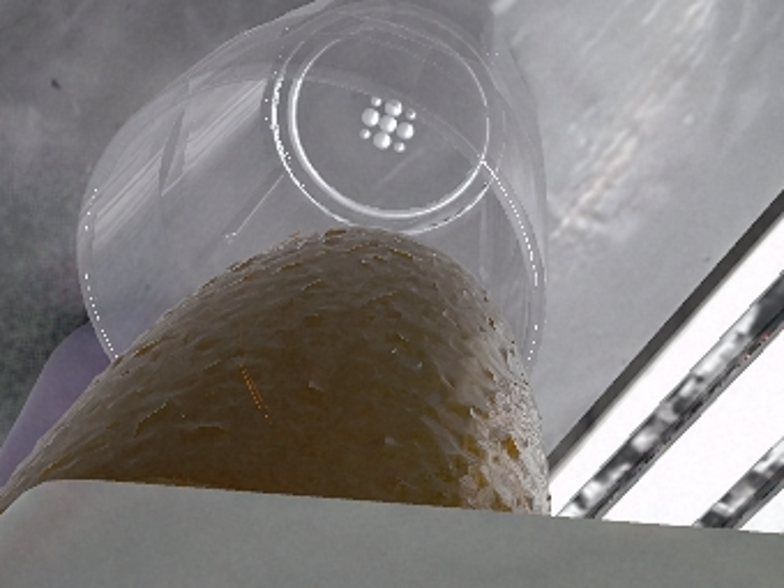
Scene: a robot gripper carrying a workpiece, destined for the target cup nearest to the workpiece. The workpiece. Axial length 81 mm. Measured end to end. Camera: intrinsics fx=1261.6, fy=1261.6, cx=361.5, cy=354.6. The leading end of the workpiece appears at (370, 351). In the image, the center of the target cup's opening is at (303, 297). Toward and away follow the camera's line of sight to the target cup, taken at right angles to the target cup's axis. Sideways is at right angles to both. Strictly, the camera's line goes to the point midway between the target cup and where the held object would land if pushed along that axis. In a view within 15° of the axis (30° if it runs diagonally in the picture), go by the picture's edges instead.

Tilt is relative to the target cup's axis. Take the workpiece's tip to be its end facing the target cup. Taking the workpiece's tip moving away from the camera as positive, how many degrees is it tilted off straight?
-1.7°
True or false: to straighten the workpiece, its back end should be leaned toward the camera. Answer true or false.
true
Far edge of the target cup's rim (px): (237, 458)
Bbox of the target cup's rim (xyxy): [88, 79, 527, 476]
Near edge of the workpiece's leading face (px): (423, 235)
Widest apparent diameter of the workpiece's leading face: 291 px
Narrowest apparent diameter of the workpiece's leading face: 237 px
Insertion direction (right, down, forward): [0.20, -0.52, 0.83]
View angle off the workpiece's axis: 35.3°
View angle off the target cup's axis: 32.6°
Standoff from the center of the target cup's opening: 0.93 cm
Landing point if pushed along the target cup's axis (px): (380, 323)
